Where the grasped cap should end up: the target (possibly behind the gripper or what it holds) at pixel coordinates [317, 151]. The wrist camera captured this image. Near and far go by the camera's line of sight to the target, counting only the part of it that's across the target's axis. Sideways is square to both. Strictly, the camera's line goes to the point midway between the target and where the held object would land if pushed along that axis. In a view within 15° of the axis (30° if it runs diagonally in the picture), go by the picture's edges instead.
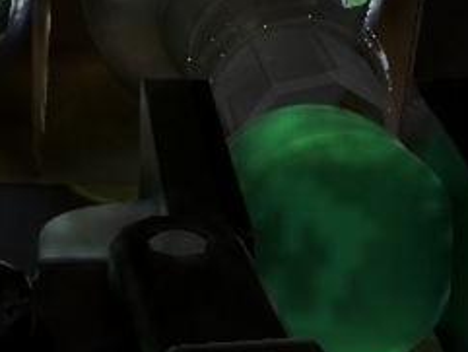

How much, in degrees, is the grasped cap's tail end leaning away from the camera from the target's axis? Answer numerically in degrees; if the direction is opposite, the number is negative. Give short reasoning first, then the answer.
Leading end at [305, 214]
10 mm back along its center line: [323, 238]
If it were straight, that would be at [323, 255]
The difference has a component of 14.6 px towards the camera
At about 8.29 px/mm, that's 14.6 / 8.29 = 1.8 mm
Its tail end leans asin(1.8 / 10) = 10° that way, so its leading end points away from the camera
Final answer: -10

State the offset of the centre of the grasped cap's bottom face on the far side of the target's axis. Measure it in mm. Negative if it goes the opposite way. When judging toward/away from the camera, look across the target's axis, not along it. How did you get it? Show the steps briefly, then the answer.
Leading end at [305, 214], target at [317, 151]
Gap along the axis ≈ 9.9 mm
Pushed straight on, it lands at [289, 177]
Its miss has a component of 11.9 px away from the camera
Scale that way ≈ 7.64 px/mm
Offset = 11.9 / 7.64 = 1.6 mm
Final answer: 1.6

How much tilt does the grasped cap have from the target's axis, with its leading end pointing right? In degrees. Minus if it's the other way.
-5

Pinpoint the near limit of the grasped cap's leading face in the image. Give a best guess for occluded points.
[257, 115]

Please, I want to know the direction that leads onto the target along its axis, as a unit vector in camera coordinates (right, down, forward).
[-0.04, -0.42, 0.91]

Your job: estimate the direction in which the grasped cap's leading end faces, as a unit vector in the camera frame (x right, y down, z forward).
[-0.04, -0.23, 0.97]
